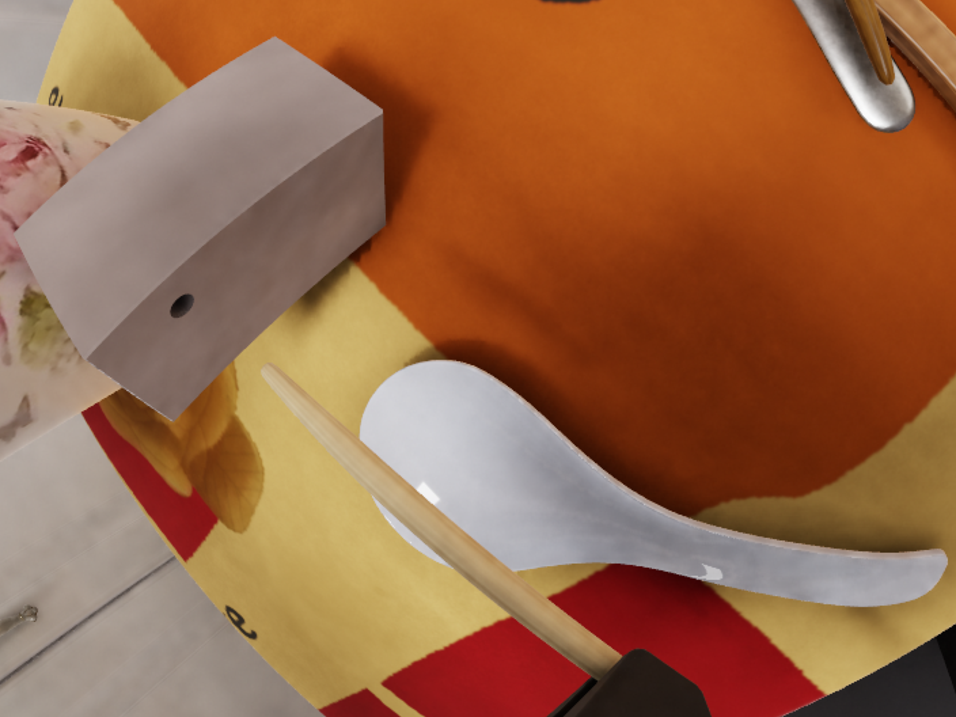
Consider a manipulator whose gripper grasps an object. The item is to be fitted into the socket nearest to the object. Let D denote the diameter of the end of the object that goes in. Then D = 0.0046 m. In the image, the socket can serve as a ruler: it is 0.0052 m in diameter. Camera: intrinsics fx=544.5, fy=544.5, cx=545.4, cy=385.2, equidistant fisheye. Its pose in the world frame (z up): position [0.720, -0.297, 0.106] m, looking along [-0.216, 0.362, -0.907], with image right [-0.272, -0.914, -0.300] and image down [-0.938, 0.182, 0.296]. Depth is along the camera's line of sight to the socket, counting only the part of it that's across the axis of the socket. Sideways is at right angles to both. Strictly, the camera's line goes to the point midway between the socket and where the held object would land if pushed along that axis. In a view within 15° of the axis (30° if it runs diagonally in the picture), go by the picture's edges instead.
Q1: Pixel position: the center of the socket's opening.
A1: (182, 306)
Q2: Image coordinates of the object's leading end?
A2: (265, 367)
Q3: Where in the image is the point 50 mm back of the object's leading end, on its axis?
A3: (508, 591)
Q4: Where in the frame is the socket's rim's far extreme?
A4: (187, 312)
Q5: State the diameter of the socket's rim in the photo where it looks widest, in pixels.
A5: 30 px
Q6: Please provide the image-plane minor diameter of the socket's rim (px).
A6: 17 px
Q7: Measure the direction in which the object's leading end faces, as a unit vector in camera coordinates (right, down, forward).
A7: [-0.76, -0.65, 0.04]
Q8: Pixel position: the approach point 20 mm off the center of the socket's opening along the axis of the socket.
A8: (248, 381)
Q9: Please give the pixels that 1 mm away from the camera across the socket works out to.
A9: 3.2
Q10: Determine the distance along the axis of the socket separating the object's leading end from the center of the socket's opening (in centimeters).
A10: 2.2 cm
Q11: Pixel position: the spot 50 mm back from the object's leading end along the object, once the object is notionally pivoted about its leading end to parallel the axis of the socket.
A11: (508, 591)
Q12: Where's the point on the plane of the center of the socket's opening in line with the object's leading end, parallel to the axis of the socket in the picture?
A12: (191, 285)
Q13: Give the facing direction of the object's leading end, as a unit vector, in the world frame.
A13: [0.81, 0.59, 0.00]
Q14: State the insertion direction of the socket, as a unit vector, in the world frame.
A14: [0.81, 0.59, 0.00]
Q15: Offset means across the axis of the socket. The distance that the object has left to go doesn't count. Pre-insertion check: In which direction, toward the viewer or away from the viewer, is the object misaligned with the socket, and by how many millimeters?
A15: Toward the viewer, 3 mm
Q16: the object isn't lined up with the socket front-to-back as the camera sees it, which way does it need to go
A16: back, away from the camera
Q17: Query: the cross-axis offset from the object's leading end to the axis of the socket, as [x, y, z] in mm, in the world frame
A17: [-2.6, 3.6, 0.7]
